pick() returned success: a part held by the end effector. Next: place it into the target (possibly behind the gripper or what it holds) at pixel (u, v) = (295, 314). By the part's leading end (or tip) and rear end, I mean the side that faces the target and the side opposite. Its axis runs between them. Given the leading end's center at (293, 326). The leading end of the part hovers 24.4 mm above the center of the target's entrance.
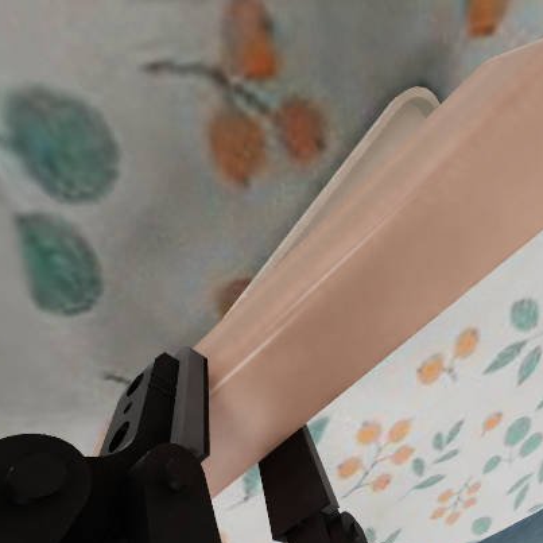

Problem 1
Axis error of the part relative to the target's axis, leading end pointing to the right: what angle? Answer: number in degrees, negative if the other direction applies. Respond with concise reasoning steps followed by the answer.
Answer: Leading end at (293, 326)
20 mm back along its center line: (311, 356)
If it were straight, that would be at (314, 349)
The difference has a component of 1.9 px to the left
At about 3.03 px/mm, that's 1.9 / 3.03 = 0.6 mm
Its rear end leans asin(0.6 / 20) = 2° that way, so its leading end points to the right
Final answer: +2
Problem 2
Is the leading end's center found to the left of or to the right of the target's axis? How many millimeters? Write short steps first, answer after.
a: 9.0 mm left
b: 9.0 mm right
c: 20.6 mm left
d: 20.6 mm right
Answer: Leading end at (293, 326), target at (295, 314)
Gap along the axis ≈ 24.4 mm
Pushed straight in, it lands at (276, 307)
Its miss has a component of 19.0 px to the left
Scale that way ≈ 2.11 px/mm
Offset = 19.0 / 2.11 = 9.0 mm
Final answer: a
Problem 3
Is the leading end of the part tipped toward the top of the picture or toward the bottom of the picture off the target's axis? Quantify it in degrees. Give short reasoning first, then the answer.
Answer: Leading end at (293, 326)
20 mm back along its center line: (311, 356)
If it were straight, that would be at (314, 349)
The difference has a component of 6.9 px toward the bottom of the picture
At about 2.87 px/mm, that's 6.9 / 2.87 = 2.4 mm
Its rear end leans asin(2.4 / 20) = 7° that way, so its leading end points toward the top of the picture
Final answer: up, 7°
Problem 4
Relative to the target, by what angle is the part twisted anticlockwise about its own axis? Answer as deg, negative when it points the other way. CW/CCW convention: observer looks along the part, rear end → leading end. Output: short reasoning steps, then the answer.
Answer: Across its leading end, its midline runs from (132, 474) to (525, 115)
Matched to the target, that would run from (151, 479) to (518, 84)
So it's rolled about 6° clockwise
Final answer: -6
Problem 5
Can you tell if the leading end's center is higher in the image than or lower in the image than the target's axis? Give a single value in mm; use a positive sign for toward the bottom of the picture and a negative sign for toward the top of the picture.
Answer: -4.1
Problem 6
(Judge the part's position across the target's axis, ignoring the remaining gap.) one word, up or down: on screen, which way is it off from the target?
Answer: up
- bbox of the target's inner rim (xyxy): [133, 80, 467, 471]
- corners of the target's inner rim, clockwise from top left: (419, 80), (467, 175), (212, 471), (133, 445)
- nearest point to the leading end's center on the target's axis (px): (316, 333)
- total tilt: 7°
